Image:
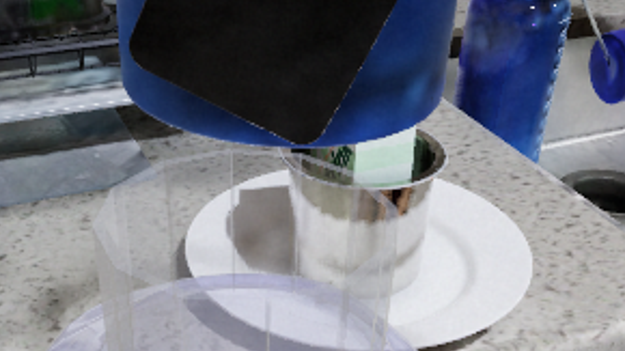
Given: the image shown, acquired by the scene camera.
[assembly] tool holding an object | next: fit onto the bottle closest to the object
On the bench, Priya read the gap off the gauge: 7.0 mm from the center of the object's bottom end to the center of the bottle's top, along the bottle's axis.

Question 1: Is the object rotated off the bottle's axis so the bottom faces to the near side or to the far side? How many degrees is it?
Near side, 1°
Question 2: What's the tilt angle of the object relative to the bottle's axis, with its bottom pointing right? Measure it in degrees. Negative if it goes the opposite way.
-1
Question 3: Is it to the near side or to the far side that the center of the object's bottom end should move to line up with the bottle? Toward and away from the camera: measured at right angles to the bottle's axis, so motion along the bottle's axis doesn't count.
Near side
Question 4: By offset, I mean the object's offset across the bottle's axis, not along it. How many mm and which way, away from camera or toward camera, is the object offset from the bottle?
21.7 mm away from the camera.
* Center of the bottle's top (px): (248, 216)
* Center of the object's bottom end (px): (282, 87)
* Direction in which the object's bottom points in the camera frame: [-0.03, 0.79, 0.61]
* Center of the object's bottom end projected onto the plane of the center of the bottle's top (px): (281, 136)
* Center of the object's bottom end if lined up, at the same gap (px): (248, 161)
